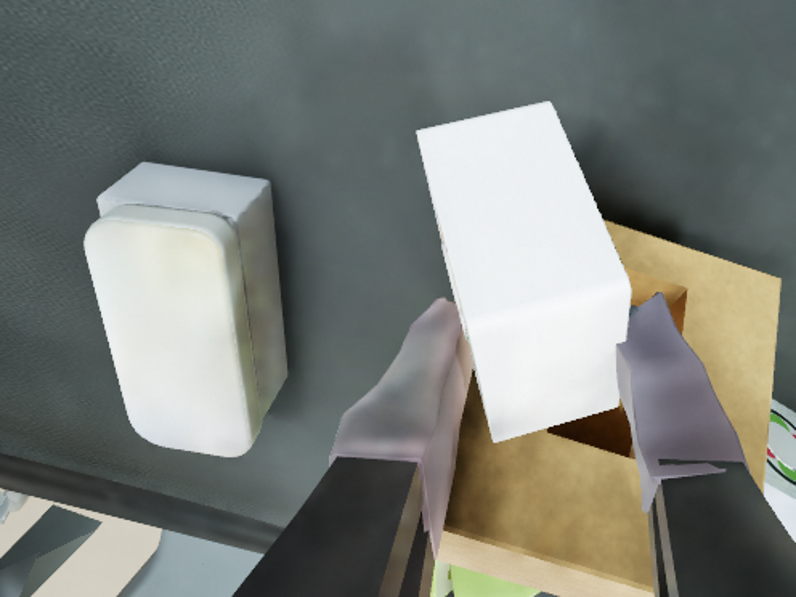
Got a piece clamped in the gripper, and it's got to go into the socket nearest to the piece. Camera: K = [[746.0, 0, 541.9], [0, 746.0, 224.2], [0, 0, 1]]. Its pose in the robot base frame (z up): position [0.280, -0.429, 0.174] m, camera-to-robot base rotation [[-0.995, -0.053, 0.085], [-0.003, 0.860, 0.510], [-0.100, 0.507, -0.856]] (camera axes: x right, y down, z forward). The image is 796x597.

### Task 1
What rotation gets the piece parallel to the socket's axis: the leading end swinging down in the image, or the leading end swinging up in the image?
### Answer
up
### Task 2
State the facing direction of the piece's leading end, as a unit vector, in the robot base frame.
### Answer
[0.00, 0.93, -0.37]
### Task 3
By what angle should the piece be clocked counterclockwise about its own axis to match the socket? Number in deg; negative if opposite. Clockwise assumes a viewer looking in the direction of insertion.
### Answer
-29
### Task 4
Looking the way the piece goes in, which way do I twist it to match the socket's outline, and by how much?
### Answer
Clockwise, 29°
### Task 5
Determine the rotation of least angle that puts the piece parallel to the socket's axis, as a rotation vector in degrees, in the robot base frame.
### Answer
[-7, -6, -14]
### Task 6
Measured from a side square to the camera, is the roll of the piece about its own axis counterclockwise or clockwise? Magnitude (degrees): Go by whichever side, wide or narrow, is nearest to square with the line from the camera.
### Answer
11° counterclockwise
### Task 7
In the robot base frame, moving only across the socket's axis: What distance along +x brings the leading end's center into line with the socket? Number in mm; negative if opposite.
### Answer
-20.1
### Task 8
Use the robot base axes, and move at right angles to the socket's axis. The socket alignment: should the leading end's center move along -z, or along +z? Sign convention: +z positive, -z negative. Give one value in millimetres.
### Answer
-4.9
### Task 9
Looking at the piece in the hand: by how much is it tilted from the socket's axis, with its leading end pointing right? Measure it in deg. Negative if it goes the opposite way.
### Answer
+14
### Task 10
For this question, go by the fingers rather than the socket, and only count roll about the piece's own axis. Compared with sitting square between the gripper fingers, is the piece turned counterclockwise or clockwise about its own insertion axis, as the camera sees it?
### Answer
Counterclockwise
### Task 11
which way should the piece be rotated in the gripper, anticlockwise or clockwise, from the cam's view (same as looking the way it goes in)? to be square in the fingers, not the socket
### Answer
clockwise
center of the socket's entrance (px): (622, 355)
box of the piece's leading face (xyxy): [447, 239, 618, 446]
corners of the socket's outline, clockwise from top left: (587, 255), (689, 288), (661, 468), (544, 431)
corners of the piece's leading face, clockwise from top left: (447, 266), (553, 239), (618, 410), (494, 446)
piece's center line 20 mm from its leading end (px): (520, 269)
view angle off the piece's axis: 30°
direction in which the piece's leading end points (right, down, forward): [0.03, 0.61, 0.79]
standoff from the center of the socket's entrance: 9.6 mm
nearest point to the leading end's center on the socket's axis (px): (638, 338)
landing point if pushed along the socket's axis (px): (516, 350)
